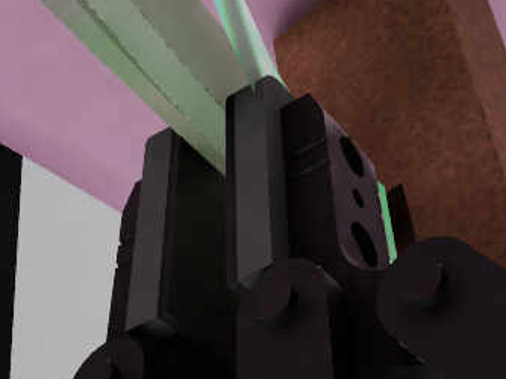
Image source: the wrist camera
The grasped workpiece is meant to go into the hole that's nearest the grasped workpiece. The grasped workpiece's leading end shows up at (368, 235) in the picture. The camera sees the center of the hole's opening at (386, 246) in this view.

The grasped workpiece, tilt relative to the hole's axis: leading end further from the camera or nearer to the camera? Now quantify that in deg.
1 degree further
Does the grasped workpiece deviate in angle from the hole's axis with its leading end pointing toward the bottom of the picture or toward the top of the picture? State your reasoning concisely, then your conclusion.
Leading end at (368, 235)
50 mm back along its center line: (201, 62)
If it were straight, that would be at (155, 125)
The difference has a component of 77.6 px toward the top of the picture
At about 6.78 px/mm, that's 77.6 / 6.78 = 11.4 mm
Its rear end leans asin(11.4 / 50) = 13° that way, so its leading end points toward the bottom of the picture
Answer: Down
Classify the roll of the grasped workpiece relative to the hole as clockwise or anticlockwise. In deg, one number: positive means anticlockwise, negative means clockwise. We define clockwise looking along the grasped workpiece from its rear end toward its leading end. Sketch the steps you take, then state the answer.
Across its leading end, its midline runs from (346, 246) to (391, 224)
Matched to the hole, that would run from (346, 245) to (391, 225)
So it's rolled about 1° anticlockwise
Answer: +1
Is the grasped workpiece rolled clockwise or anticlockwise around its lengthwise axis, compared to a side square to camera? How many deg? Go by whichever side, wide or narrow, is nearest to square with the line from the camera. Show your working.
Across its leading end, its midline runs from (346, 246) to (391, 224)
Square to the camera, that would run from (349, 254) to (387, 217)
So it's rolled about 26° clockwise
Answer: 26 degrees clockwise
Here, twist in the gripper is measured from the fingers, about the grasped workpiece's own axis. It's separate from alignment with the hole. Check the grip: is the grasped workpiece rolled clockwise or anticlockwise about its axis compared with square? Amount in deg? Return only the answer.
1 degree anticlockwise
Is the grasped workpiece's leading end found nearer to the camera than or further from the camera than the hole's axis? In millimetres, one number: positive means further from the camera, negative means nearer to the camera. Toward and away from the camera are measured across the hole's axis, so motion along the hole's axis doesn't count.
-1.8
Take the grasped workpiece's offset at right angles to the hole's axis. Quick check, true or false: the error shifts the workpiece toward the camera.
True
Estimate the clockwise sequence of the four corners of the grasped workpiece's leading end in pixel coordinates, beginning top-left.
(340, 207), (384, 186), (398, 266), (351, 287)
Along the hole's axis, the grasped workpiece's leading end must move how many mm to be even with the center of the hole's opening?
7.3 mm
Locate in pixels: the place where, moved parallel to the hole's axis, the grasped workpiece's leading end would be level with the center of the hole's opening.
(393, 248)
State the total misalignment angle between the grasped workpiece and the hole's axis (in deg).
13
